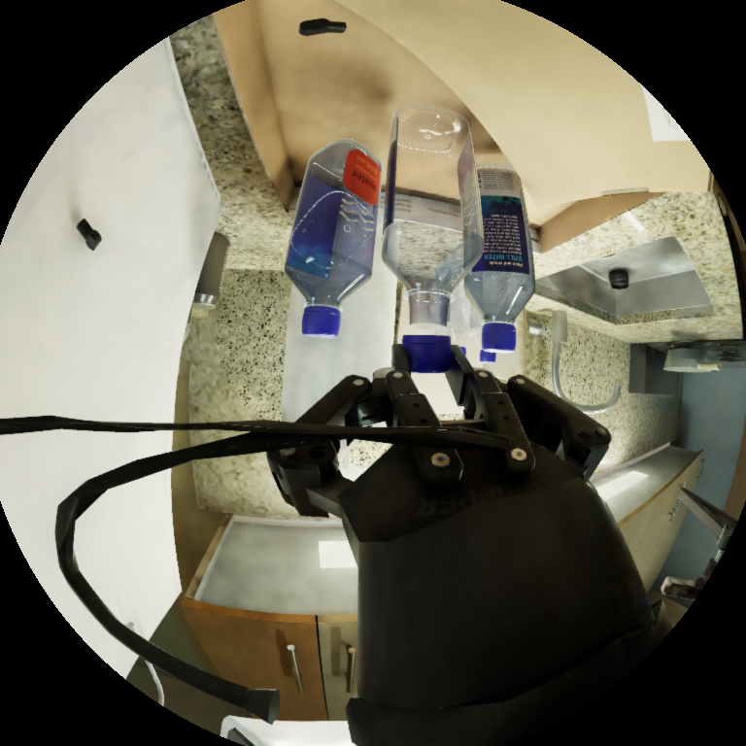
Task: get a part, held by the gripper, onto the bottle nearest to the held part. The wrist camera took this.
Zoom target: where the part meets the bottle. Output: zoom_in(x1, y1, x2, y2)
zoom_in(370, 300, 470, 400)
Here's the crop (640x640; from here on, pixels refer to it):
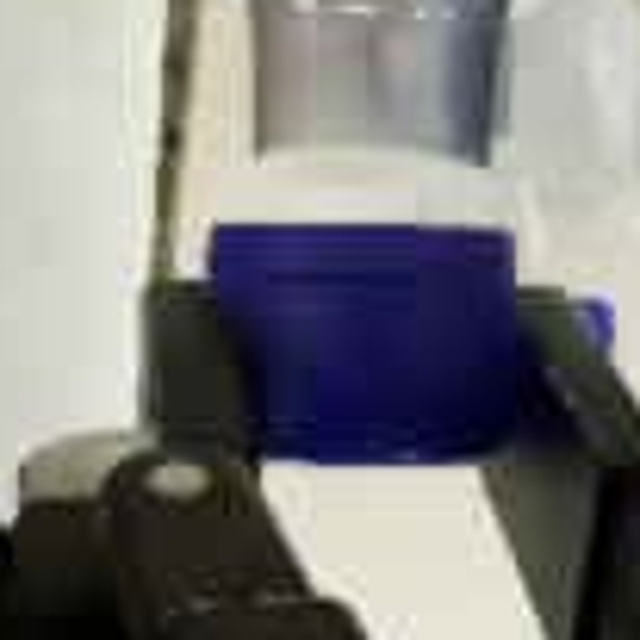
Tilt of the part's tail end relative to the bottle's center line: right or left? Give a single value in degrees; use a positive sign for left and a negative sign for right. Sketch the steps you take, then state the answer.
Leading end at [361, 224]
20 mm back along its center line: [358, 435]
If it were straight, that would be at [348, 435]
The difference has a component of 9.7 px right
At about 10.52 px/mm, that's 9.7 / 10.52 = 0.9 mm
Its tail end leans asin(0.9 / 20) = 3° that way, so its leading end points left
Final answer: -3
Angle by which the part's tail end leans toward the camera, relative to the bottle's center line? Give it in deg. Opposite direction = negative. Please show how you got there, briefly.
If it were straight, the part would be seen about 82° from end-on
It's seen about 90° from end-on
Its tail end leans 90 - 82 = 8° away from the camera, so its leading end points toward the camera
Final answer: -8
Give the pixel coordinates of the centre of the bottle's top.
[369, 170]
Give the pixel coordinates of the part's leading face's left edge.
[207, 222]
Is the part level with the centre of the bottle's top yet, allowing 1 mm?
no
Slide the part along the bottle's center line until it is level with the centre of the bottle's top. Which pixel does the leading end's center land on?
[364, 166]
